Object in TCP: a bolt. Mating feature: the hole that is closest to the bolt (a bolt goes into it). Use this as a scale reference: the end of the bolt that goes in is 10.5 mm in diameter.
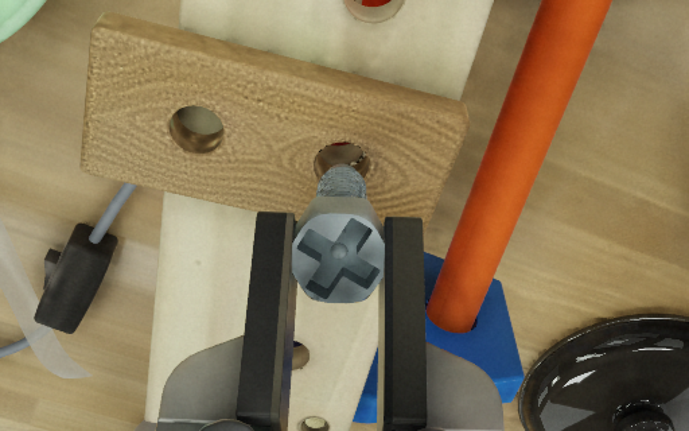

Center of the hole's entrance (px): (342, 166)
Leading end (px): (342, 179)
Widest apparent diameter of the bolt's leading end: 35 px
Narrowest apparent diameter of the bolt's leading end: 34 px
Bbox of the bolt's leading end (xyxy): [324, 162, 359, 196]
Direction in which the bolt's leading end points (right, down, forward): [0.01, -0.31, 0.95]
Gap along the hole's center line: 6.7 mm
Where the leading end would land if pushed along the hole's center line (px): (342, 164)
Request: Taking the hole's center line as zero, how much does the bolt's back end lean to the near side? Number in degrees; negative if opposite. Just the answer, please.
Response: 18
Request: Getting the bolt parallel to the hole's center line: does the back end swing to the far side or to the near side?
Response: Far side
